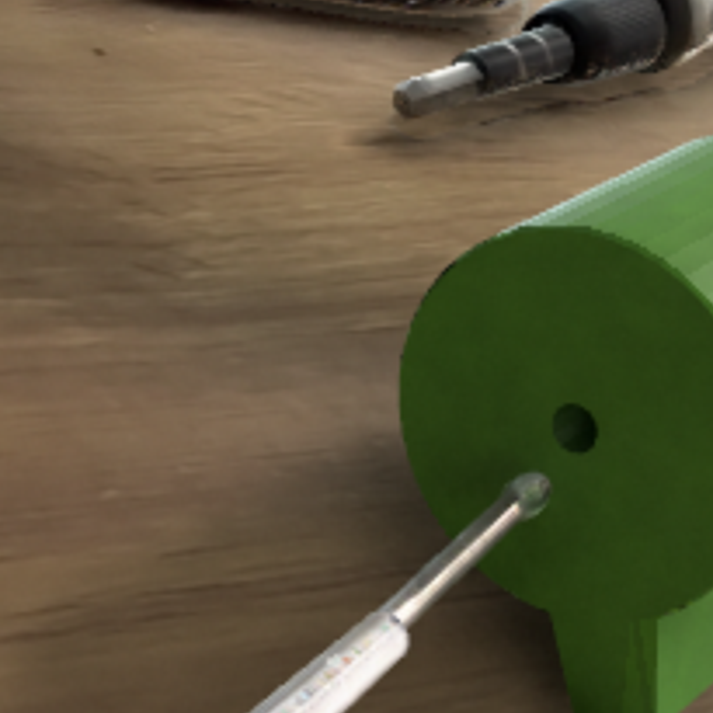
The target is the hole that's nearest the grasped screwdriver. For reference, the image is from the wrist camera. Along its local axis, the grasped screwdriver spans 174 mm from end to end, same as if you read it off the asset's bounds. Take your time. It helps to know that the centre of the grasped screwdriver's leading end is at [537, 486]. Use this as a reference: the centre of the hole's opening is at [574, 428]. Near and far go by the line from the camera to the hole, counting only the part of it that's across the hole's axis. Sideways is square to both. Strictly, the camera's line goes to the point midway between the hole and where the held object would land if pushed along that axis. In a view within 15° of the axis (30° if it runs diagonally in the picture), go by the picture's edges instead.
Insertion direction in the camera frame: [0.51, -0.22, 0.83]
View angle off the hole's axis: 33 deg
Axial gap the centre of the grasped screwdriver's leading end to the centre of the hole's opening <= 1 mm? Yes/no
Yes
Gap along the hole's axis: 0 mm
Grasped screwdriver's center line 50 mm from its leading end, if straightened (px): [256, 669]
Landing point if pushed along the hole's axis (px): [537, 485]
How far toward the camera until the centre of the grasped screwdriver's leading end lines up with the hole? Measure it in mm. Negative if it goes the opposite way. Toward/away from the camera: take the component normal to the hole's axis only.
7
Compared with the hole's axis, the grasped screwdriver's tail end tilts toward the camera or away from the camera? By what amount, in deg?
0 deg
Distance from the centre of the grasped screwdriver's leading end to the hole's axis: 8 mm
